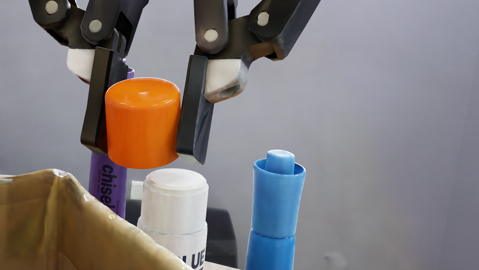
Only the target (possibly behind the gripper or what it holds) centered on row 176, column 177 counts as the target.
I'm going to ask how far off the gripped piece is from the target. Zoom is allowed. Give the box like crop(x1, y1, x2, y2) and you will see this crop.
crop(20, 20, 250, 250)
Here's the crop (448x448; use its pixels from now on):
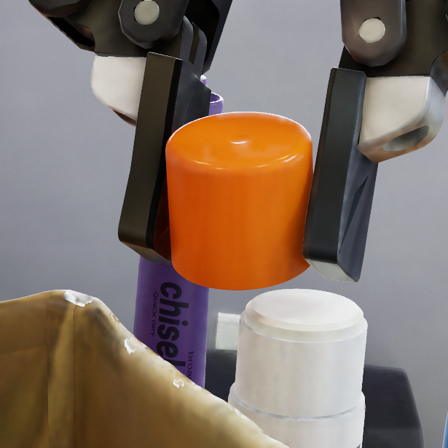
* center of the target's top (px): (306, 305)
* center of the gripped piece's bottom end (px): (243, 257)
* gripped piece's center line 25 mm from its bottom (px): (235, 138)
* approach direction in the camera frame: [-0.09, 0.95, 0.29]
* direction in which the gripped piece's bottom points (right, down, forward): [0.02, 0.89, 0.45]
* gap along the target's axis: 8.2 mm
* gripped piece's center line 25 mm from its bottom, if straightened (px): (251, 131)
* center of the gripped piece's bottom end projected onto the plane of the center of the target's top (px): (241, 297)

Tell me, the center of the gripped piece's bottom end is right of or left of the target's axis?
left

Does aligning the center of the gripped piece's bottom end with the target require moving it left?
no

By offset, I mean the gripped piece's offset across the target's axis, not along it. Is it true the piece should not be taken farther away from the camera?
Yes

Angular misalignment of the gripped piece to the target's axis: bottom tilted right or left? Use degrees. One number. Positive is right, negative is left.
+6

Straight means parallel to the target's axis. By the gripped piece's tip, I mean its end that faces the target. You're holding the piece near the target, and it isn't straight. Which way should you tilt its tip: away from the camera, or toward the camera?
toward

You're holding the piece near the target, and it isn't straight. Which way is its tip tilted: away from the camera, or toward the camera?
away
